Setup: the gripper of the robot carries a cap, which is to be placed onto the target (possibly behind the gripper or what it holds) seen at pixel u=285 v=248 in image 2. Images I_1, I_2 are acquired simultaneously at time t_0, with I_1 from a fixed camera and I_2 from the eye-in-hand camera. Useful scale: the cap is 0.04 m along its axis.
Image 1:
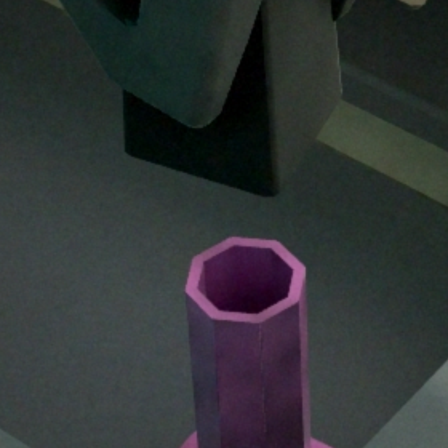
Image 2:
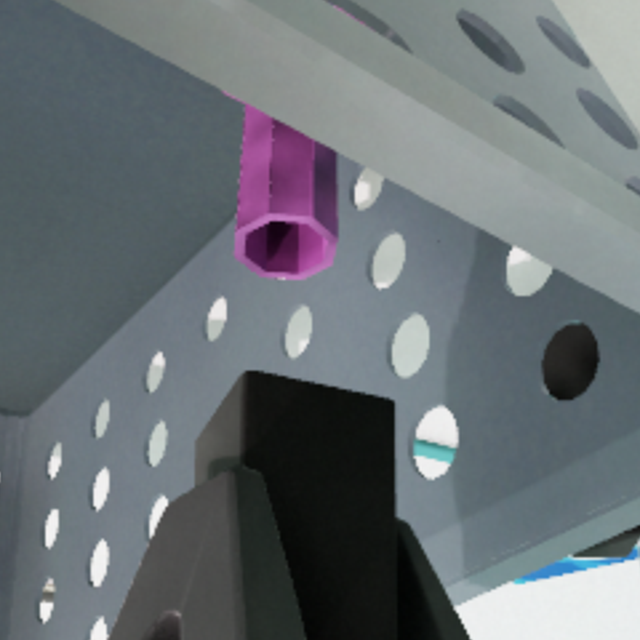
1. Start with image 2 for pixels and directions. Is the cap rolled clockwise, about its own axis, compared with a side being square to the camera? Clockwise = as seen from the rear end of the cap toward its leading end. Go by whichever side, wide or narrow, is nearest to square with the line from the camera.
Yes

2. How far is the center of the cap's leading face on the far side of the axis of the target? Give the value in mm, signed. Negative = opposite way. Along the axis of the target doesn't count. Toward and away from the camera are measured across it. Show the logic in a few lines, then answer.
Image 2: leading end at x=292, y=424, target at x=285, y=248
Image 1: leading end at x=234, y=121, target at x=245, y=279
Let g be the gap along the axis, d the offset away from image 2's camera, and s the offset to the right in image 2
s ≈ 1.7 mm
In image 2 it looks 21.6 mm out along the axis: 0.77 g + 0.64 d = 21.6
In image 1 it looks -0.3 mm across the axis (right is positive): -0.99 d - 0.12 s = -0.3
Solving: g = 28.0 mm, d = 0.1 mm
Final answer: 0.1
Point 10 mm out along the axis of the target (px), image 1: x=242, y=221
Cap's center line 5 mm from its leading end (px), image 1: x=232, y=89
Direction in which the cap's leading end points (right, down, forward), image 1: [0.02, 0.71, 0.70]
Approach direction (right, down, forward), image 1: [0.02, 0.72, 0.69]
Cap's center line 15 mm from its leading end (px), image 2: x=292, y=541
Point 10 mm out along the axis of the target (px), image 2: x=283, y=305
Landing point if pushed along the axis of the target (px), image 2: x=297, y=248
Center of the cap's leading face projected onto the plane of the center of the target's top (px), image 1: x=243, y=288
